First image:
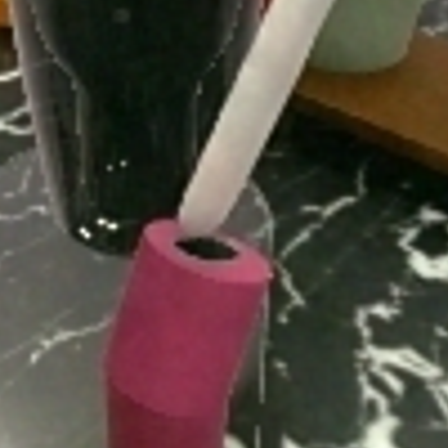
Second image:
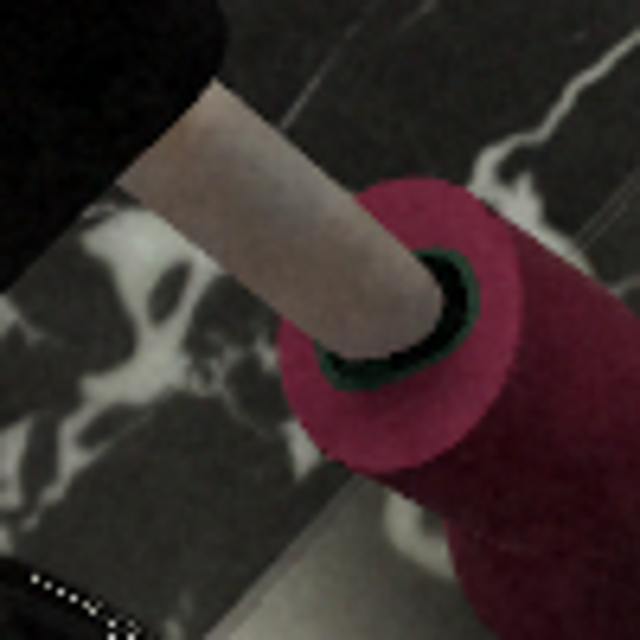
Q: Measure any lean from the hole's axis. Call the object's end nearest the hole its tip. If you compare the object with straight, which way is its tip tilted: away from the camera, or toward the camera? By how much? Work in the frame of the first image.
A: Away from the camera, 5 degrees

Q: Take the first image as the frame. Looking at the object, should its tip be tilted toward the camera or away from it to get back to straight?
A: toward

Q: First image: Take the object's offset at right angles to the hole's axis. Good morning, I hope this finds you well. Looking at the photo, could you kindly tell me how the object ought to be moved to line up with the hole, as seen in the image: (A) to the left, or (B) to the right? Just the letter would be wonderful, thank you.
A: B

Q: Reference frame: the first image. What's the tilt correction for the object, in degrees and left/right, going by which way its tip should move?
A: 7° right
